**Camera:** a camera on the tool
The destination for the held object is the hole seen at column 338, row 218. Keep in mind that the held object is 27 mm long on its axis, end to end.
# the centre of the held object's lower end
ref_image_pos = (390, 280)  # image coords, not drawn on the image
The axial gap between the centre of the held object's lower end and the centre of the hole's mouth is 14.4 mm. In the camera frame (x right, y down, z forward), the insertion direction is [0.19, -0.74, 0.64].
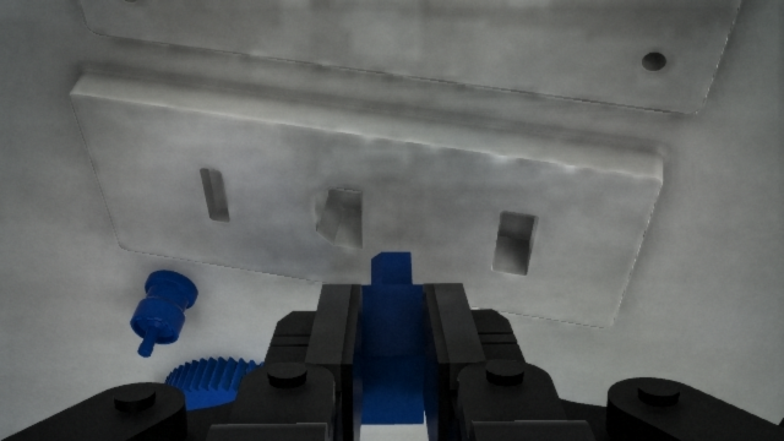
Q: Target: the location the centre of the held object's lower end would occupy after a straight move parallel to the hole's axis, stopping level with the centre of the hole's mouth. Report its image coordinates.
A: (403, 226)

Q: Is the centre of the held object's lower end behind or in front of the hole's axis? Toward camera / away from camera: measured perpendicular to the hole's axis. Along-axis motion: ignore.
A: In front

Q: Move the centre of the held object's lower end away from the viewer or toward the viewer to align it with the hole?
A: Away

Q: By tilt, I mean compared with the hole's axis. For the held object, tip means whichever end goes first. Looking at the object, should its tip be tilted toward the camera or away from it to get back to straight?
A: toward

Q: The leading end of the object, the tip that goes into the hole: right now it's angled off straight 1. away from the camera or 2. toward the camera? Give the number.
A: 1

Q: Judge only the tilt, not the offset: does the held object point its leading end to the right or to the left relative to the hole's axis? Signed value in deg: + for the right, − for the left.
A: -10.7

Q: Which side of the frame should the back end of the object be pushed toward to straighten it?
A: Left

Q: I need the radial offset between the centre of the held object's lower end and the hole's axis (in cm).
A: 1.39
